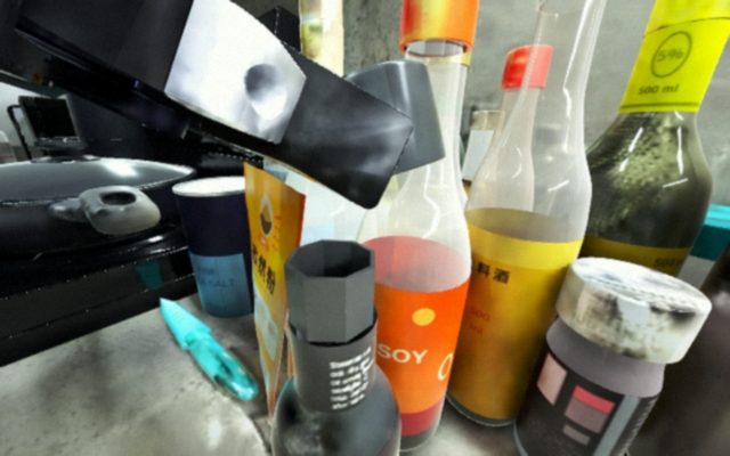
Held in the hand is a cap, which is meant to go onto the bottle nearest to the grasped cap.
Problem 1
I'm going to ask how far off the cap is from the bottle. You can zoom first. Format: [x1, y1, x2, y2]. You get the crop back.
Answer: [240, 20, 600, 380]
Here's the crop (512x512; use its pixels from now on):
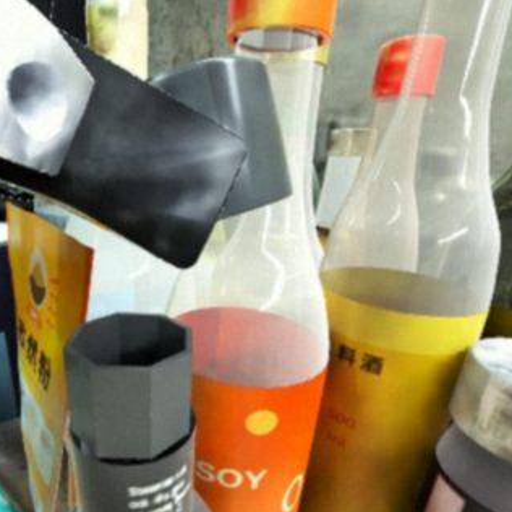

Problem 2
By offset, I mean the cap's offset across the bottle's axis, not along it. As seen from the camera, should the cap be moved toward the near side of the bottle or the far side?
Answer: near

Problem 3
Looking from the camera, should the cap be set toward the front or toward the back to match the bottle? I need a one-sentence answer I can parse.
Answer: It should be set toward the front.

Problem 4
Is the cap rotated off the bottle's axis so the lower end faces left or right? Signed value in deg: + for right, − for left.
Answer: 17

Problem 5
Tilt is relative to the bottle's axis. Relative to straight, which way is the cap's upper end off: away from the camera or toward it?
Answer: Its upper end is off away from the camera.

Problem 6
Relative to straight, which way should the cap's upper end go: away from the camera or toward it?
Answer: Its upper end should go toward the camera.
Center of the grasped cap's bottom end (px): (212, 218)
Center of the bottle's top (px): (131, 337)
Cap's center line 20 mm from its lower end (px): (186, 119)
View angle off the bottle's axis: 63 deg
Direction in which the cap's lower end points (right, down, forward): [0.27, 0.94, 0.22]
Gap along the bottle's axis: 25 mm
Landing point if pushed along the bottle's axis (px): (206, 325)
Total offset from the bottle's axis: 18 mm
